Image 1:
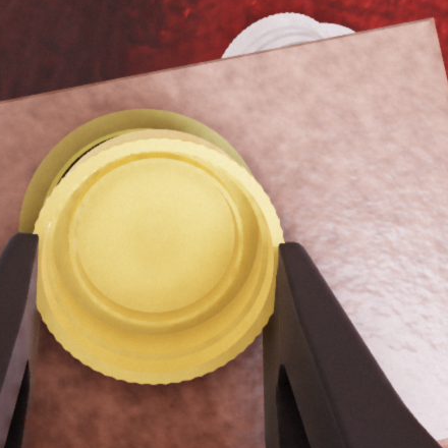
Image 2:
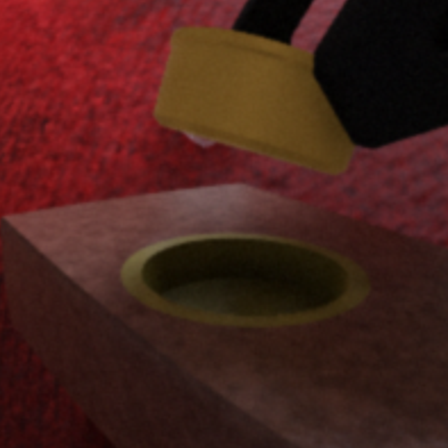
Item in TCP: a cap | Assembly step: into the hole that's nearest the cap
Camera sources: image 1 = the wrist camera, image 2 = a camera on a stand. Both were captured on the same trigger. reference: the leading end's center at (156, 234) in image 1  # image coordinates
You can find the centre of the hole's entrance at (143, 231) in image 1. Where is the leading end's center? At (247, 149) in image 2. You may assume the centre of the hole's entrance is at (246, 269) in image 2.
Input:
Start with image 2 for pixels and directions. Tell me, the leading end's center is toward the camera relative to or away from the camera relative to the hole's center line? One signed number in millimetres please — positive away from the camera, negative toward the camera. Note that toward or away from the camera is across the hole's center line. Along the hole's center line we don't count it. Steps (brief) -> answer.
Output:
Leading end at (247, 149), hole at (246, 269)
Gap along the axis ≈ 18.1 mm
Pushed straight in, it lands at (239, 265)
Its miss has a component of 3.7 px away from the camera
Scale that way ≈ 2.27 px/mm
Offset = 3.7 / 2.27 = 1.6 mm
Final answer: 1.6
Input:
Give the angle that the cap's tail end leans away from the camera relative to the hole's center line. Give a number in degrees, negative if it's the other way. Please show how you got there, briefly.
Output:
If it were straight, the cap would be seen about 82° from end-on
It's seen about 91° from end-on
Its tail end leans 91 - 82 = 9° away from the camera, so its leading end points toward the camera
Final answer: 9
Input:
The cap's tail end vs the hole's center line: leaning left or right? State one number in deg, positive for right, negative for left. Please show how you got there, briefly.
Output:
Leading end at (247, 149)
10 mm back along its center line: (268, 84)
If it were straight, that would be at (255, 81)
The difference has a component of 13.8 px right
At about 6.8 px/mm, that's 13.8 / 6.8 = 2.0 mm
Its tail end leans asin(2.0 / 10) = 12° that way, so its leading end points left
Final answer: 12
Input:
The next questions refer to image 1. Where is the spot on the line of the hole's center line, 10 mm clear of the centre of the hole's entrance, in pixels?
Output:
(142, 233)
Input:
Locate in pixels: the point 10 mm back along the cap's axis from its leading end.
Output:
(158, 256)
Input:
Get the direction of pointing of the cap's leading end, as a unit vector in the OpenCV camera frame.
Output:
[-0.11, -0.17, 0.98]
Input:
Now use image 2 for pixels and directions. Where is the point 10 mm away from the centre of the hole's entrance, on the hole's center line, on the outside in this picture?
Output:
(250, 206)
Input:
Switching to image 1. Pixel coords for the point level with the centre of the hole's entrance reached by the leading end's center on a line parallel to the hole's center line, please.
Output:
(156, 230)
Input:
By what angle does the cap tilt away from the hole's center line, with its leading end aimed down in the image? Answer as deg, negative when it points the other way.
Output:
-14
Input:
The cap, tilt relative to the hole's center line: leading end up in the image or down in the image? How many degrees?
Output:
up, 14°
